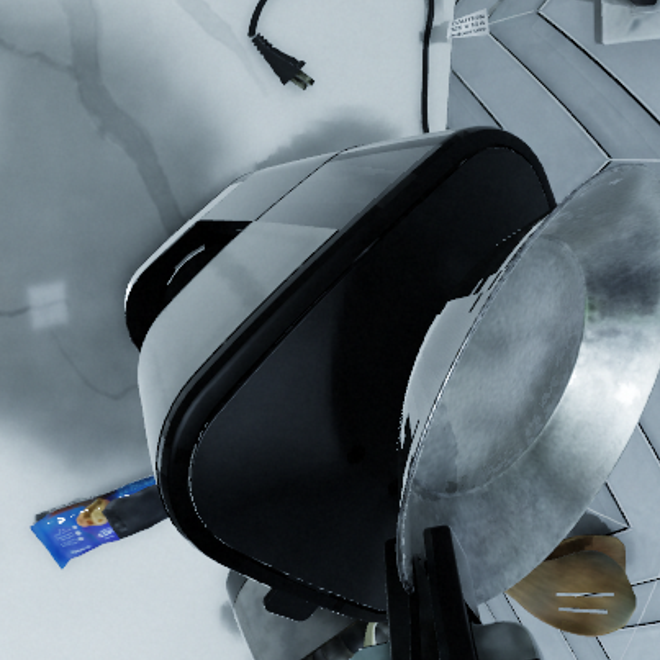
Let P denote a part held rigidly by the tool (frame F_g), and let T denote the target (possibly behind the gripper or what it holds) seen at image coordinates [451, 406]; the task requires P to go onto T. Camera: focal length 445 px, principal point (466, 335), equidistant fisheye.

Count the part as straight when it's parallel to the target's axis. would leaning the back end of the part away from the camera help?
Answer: no
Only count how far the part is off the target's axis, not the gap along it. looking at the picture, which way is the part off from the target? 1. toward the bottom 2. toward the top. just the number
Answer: 2
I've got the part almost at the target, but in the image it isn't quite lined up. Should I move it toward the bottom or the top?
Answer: bottom
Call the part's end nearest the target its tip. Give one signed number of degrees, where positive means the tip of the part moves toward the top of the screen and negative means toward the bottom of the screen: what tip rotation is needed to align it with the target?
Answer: -4
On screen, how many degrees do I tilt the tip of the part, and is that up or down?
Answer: 4°, down
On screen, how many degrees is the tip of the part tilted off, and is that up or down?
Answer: 4°, up
